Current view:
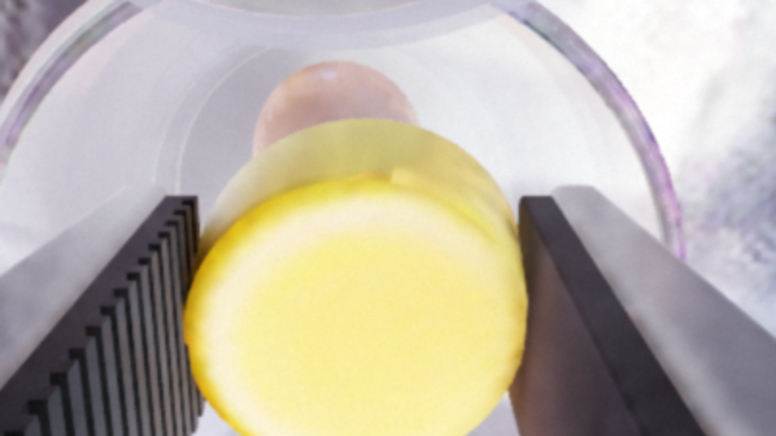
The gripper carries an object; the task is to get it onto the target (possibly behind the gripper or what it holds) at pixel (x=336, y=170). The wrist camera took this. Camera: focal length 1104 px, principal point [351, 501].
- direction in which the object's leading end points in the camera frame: [0.01, -0.66, 0.75]
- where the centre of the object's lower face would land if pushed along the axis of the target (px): [358, 137]
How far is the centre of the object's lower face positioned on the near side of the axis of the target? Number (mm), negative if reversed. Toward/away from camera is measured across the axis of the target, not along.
5
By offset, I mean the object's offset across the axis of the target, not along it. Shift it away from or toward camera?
Away
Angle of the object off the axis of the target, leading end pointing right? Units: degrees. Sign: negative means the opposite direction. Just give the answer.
0
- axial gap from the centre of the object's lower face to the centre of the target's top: 45 mm
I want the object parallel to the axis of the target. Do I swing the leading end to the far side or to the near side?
far side
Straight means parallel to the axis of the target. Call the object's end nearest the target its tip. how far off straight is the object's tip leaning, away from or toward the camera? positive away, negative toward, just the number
-7°
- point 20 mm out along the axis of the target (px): [333, 222]
